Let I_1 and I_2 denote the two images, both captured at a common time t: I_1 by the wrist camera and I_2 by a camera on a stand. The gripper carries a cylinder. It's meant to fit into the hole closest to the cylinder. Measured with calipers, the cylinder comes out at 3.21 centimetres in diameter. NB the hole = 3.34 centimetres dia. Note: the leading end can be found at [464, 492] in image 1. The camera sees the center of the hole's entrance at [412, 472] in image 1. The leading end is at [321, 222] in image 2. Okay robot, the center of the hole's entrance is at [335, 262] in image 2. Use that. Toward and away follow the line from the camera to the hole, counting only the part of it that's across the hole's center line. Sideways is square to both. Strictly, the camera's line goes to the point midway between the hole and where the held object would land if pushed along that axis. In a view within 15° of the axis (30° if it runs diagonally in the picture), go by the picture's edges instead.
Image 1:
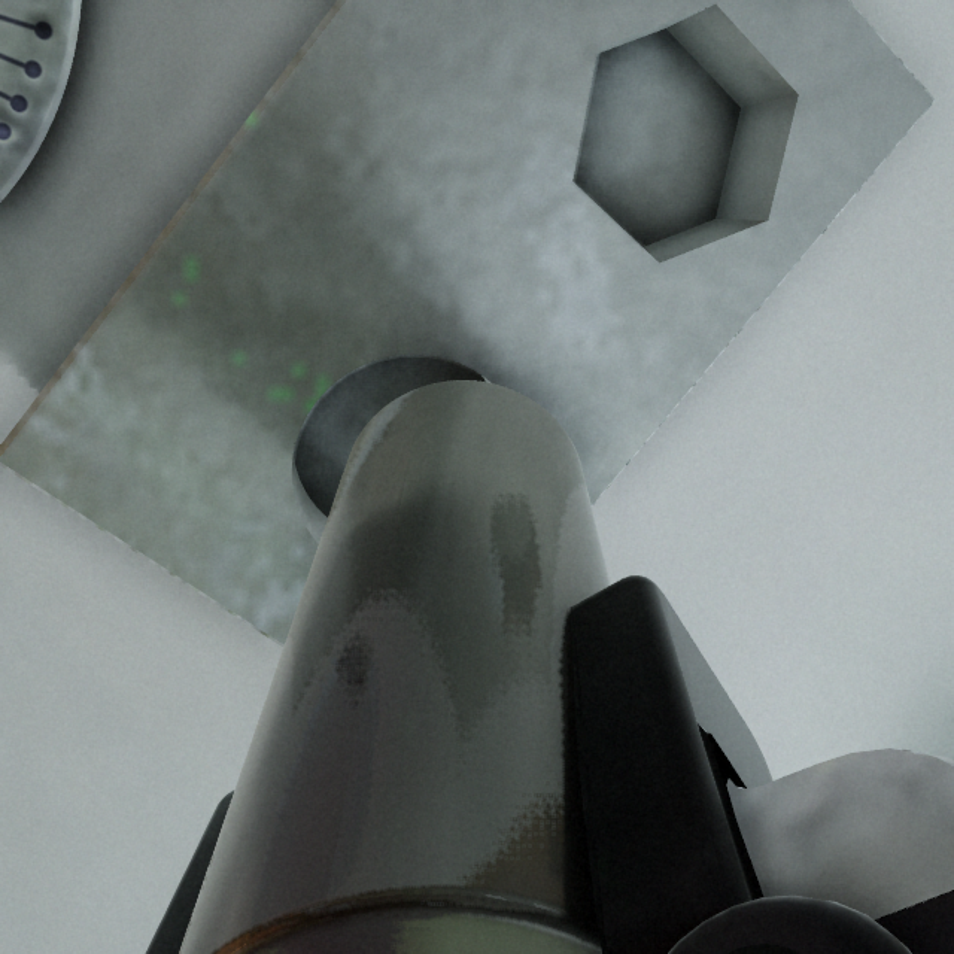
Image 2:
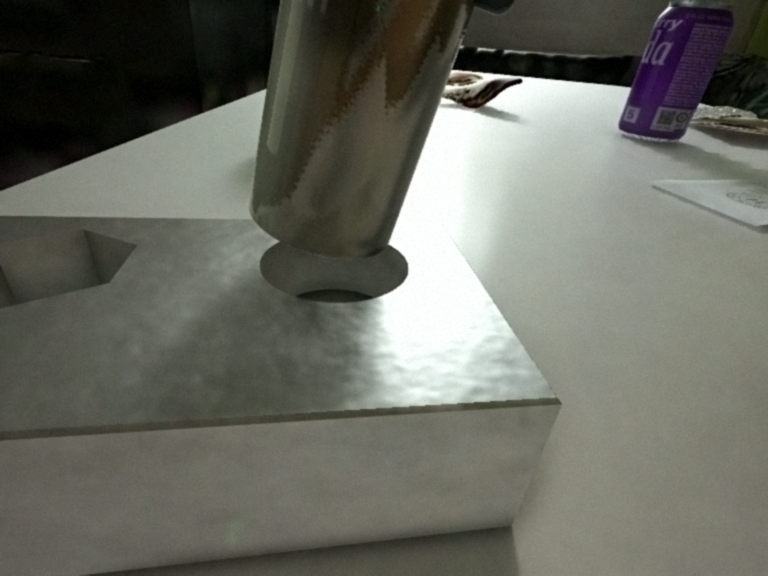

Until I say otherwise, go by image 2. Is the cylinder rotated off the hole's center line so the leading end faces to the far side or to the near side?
far side

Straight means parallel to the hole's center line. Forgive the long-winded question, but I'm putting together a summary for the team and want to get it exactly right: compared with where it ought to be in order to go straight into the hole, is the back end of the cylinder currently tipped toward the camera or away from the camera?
Toward

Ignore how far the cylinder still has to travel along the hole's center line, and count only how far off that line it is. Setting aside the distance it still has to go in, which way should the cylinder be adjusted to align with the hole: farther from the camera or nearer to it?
Nearer

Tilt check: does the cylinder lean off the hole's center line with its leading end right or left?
left

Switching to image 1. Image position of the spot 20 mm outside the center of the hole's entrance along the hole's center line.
[432, 517]

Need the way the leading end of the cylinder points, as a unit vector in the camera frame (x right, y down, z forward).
[0.01, -0.40, 0.91]

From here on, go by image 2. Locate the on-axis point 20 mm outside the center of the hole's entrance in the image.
[337, 175]

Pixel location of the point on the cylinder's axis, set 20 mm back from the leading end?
[344, 135]

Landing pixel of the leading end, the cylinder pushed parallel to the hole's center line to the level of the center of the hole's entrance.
[321, 251]

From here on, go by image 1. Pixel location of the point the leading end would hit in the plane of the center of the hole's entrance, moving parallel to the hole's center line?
[455, 477]

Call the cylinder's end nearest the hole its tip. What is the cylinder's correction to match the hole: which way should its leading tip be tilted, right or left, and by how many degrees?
Left, 13 degrees

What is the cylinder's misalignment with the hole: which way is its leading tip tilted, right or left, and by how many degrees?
Right, 13 degrees
